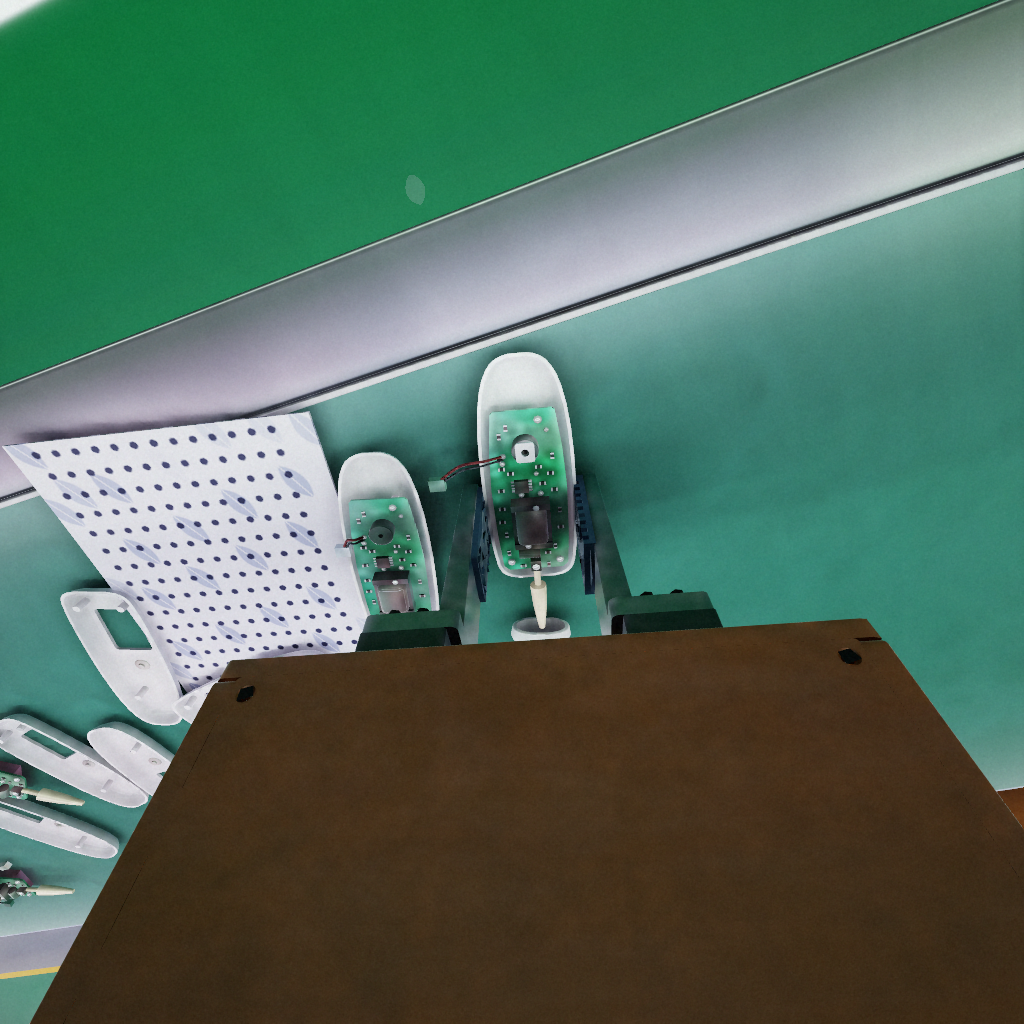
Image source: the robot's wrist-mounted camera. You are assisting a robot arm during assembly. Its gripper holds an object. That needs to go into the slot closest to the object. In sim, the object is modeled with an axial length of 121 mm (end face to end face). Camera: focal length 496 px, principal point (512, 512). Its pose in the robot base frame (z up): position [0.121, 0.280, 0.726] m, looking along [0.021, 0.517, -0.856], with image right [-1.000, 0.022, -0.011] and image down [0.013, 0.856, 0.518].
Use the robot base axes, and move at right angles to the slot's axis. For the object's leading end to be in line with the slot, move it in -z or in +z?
-z

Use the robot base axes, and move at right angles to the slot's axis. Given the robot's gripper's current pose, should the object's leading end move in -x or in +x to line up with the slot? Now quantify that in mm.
+x, 1 mm

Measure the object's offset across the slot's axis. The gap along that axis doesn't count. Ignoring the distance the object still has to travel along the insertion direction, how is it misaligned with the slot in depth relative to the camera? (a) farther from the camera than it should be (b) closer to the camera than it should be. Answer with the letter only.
b

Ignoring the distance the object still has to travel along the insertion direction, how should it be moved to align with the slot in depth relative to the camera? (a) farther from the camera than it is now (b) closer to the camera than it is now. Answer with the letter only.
a

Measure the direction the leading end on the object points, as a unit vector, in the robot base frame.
[-0.08, 1.00, 0.00]

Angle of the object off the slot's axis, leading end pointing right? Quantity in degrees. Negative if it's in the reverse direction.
5

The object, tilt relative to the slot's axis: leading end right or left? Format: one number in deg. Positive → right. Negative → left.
5

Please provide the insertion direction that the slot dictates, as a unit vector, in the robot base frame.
[0.00, 1.00, 0.00]

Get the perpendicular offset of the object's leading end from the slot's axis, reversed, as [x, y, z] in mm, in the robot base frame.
[0.5, 0.0, -1.6]
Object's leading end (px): (542, 626)
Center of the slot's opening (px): (540, 625)
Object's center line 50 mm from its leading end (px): (533, 535)
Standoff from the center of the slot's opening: 1 mm
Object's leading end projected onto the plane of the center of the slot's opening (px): (542, 627)
